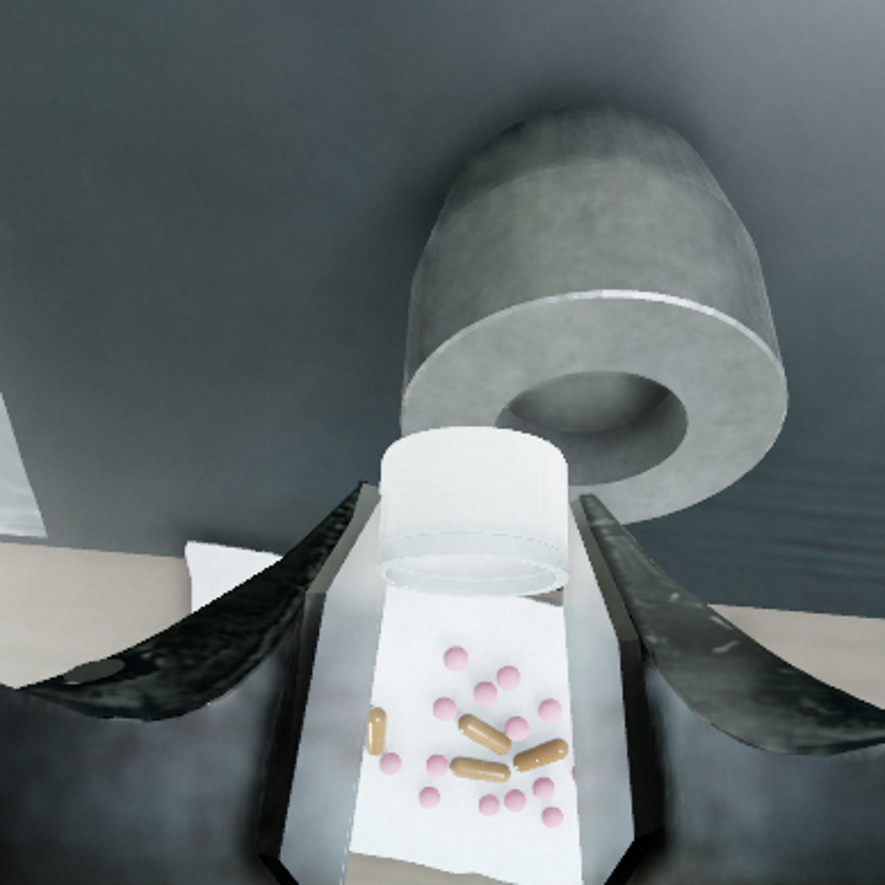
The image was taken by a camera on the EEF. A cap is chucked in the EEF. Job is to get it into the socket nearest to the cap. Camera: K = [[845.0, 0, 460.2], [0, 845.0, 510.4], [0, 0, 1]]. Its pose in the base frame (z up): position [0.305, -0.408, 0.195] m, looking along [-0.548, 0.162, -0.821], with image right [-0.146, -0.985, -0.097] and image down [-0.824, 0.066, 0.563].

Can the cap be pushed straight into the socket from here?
Not yet. Swing the cap's back end 14° to the near side, pivoting on its leading end. Shift the cap 19.7 mm right and 0.5 mm to the near side. Then guide it straight in.
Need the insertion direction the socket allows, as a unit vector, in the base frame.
[0.41, 0.00, -0.91]
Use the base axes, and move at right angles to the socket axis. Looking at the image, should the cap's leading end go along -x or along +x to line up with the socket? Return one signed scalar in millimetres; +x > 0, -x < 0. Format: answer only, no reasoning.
-1.2
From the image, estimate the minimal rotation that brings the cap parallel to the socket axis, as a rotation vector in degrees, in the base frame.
[3, 14, 1]
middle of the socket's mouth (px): [588, 433]
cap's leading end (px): [474, 458]
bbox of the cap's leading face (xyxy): [382, 423, 566, 488]
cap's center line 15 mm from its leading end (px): [471, 543]
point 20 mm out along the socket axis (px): [595, 534]
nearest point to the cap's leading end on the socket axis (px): [590, 454]
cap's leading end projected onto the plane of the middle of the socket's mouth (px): [474, 438]
